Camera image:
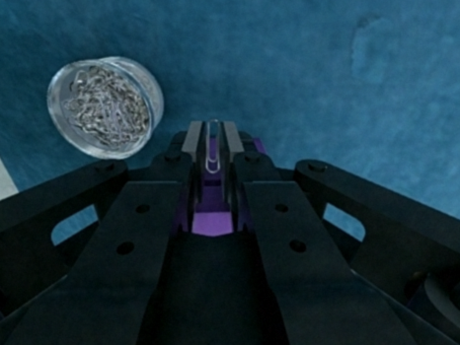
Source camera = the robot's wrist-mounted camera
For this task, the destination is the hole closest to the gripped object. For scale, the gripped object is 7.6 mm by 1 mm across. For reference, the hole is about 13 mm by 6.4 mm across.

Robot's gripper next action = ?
Swing the gripped object's back end 9° to the near side, pivoting on its leading end. Turn it 14° counterclockwise, as seen from its back end. Then slide it straight in.
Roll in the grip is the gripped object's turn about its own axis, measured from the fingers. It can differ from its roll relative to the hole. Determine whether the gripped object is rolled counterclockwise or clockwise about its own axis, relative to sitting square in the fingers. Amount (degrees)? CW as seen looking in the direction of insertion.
Hard to tell from this view: somewhere between 40° clockwise and 8° clockwise. I'd look again from closer, or from another side.
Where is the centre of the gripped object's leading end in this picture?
(212, 172)
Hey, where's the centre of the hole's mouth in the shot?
(209, 183)
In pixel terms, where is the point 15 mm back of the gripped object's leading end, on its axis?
(212, 146)
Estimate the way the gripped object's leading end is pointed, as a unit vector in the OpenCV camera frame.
[-0.02, 0.93, 0.36]
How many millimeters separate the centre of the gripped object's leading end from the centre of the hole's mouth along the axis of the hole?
6.4 mm
